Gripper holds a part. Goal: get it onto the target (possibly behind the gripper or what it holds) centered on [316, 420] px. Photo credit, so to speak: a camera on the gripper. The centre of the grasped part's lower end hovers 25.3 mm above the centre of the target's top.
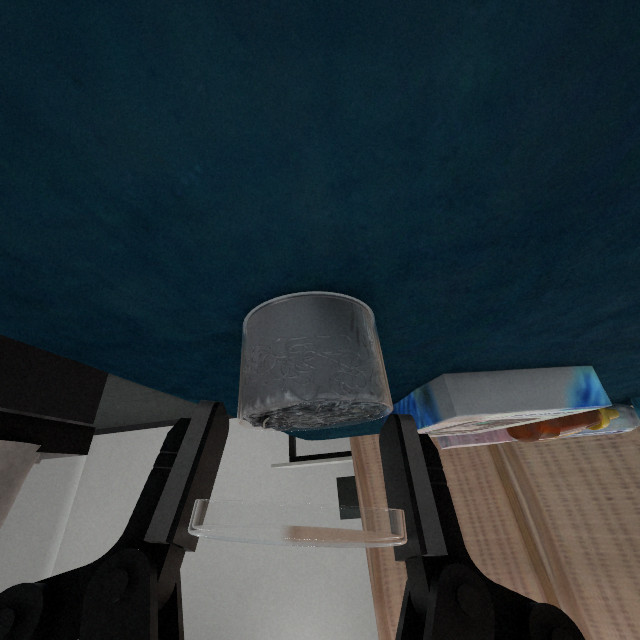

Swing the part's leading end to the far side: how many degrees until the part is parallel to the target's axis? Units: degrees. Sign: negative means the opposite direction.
-6
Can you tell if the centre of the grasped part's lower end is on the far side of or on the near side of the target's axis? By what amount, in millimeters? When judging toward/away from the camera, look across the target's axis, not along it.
near side, 10.4 mm
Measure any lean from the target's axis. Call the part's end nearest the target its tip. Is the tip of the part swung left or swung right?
It's swung right.
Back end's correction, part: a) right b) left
a
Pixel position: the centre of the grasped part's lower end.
(300, 505)
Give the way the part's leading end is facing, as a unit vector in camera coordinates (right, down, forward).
[0.04, -0.82, 0.57]
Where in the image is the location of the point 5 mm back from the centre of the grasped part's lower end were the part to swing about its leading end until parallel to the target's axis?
(301, 526)
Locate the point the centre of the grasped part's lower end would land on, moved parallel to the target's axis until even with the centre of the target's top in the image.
(297, 417)
